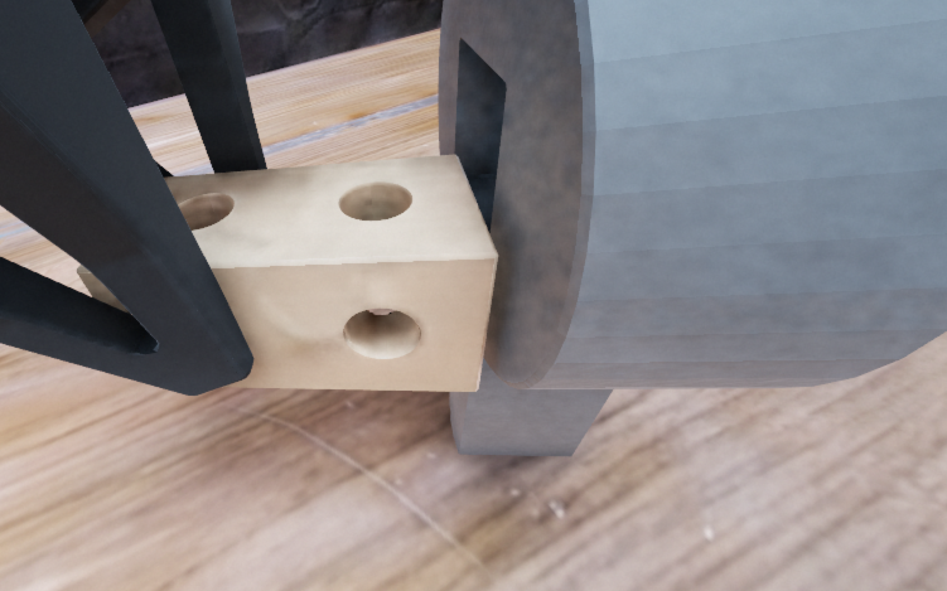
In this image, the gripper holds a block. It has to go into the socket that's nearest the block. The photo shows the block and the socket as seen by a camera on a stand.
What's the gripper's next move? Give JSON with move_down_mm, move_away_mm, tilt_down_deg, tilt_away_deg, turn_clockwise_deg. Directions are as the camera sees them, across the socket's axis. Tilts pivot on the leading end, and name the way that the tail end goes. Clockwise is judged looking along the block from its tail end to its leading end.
{"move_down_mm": -21.7, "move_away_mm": 4.0, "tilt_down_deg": 1, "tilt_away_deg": 0, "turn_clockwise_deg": 1}

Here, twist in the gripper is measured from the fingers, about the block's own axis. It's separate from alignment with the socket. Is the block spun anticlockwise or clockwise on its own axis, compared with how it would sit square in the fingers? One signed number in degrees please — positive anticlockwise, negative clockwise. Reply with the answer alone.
-1
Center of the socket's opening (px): (472,145)
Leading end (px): (468,267)
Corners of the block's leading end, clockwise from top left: (458,152), (500,254), (479,394), (450,274)
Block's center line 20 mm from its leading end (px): (354,270)
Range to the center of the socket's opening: 8.0 cm
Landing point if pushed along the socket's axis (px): (486,266)
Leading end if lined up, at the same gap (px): (455,147)
